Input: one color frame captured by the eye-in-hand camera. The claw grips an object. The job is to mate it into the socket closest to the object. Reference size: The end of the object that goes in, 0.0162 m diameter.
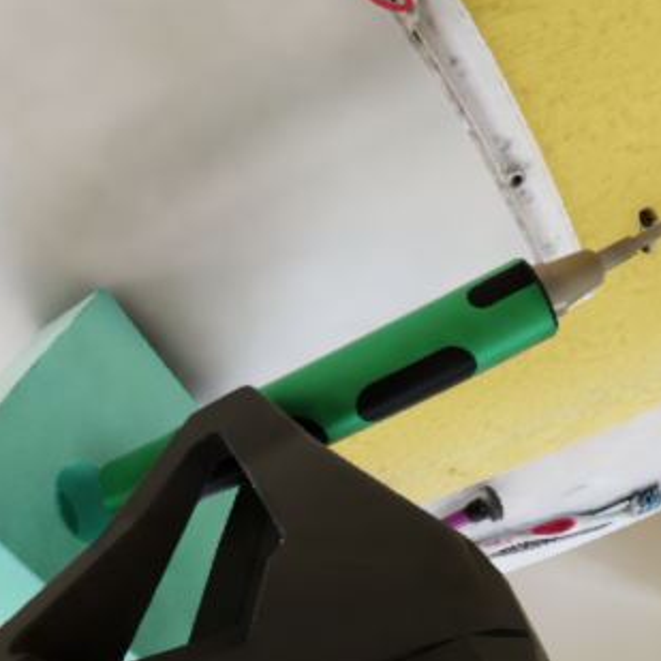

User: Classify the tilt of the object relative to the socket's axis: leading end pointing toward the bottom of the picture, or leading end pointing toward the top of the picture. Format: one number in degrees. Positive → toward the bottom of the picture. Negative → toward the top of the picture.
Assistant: 1
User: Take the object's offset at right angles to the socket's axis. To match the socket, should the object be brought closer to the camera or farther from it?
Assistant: Closer
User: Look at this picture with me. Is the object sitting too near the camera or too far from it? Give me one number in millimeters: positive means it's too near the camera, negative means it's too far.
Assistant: -5.9 mm
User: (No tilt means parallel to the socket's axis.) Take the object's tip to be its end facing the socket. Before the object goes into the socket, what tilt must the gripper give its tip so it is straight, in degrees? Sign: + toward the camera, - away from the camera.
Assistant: -6°
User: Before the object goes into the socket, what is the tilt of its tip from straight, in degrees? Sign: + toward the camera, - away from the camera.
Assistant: +6°
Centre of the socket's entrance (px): (89, 502)
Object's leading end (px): (121, 494)
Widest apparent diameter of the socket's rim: 88 px
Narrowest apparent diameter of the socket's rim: 61 px
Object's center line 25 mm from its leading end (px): (211, 454)
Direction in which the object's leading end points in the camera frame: [-0.87, 0.45, 0.22]
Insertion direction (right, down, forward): [-0.85, 0.43, 0.32]
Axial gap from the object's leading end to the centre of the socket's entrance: 0.0047 m
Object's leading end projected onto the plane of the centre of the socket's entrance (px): (107, 500)
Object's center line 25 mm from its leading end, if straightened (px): (207, 459)
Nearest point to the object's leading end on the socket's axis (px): (103, 497)
